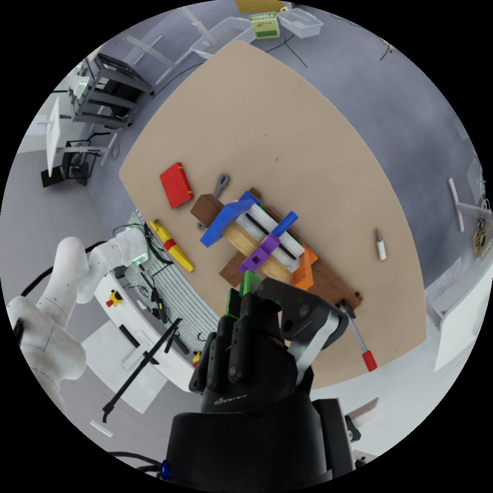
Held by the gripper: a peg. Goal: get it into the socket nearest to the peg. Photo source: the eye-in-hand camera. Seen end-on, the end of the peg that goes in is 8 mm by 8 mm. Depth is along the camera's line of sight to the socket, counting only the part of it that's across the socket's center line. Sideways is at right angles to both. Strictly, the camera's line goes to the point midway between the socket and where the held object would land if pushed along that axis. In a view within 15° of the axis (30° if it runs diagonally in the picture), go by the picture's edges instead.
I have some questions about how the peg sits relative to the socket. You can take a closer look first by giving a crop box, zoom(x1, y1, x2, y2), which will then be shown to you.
zoom(210, 220, 310, 320)
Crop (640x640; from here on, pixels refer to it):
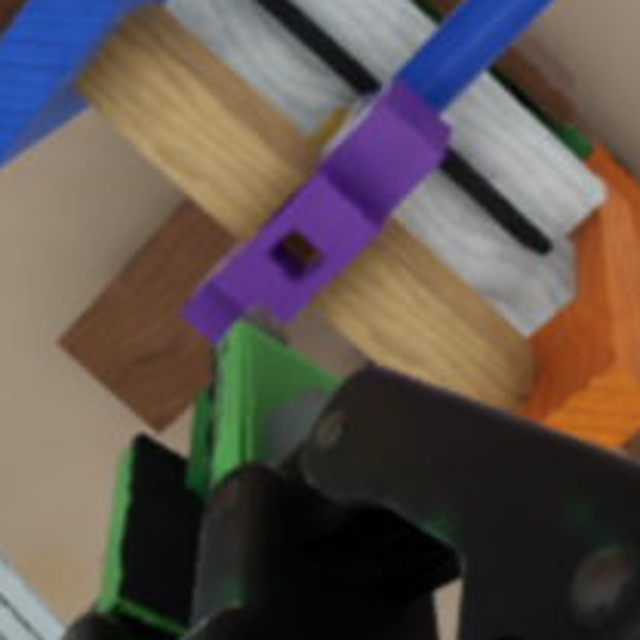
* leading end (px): (258, 318)
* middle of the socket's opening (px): (294, 257)
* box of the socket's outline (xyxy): [264, 228, 324, 285]
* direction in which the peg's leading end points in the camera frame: [0.03, -0.38, 0.92]
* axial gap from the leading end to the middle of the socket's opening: 30.0 mm
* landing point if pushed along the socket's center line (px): (294, 256)
